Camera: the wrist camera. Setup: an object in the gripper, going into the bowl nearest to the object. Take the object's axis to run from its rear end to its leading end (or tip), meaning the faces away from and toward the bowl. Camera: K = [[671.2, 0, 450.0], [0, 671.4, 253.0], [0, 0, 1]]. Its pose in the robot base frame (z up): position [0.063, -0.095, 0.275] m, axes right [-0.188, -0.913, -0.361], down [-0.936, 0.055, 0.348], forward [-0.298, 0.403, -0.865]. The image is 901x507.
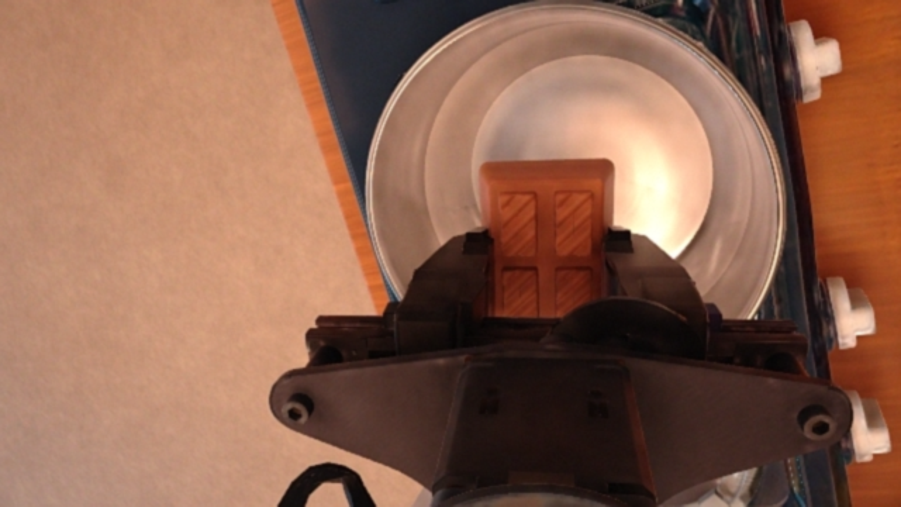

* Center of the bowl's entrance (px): (552, 222)
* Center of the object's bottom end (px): (547, 277)
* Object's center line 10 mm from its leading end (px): (546, 294)
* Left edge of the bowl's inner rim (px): (372, 200)
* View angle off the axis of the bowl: 22 deg
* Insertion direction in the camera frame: [0.36, -0.35, 0.87]
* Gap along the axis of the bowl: 7.4 mm
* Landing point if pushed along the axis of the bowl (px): (553, 267)
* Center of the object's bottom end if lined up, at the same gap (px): (546, 231)
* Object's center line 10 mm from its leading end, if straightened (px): (538, 291)
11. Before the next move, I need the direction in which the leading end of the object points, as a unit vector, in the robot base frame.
[0.08, 0.22, -0.97]
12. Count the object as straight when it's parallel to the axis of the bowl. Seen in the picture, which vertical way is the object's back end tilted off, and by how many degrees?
Down, 2°
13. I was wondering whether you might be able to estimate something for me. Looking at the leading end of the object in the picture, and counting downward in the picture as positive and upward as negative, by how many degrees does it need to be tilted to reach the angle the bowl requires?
+2°
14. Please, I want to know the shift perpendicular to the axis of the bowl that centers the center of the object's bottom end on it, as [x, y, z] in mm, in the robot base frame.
[13.5, -1.9, 0.0]
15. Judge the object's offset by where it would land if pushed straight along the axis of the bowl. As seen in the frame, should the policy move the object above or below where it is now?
Above
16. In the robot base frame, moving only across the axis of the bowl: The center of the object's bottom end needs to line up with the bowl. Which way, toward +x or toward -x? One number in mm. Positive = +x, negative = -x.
+13.5
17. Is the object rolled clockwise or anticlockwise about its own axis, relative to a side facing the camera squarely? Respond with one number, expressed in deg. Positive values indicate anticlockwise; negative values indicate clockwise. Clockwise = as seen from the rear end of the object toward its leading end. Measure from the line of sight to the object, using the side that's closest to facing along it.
+1
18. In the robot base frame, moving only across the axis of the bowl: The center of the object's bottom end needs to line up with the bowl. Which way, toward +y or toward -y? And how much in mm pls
-y, 1.9 mm
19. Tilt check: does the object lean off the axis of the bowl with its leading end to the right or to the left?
Left
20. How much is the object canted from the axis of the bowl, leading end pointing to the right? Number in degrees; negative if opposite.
-13
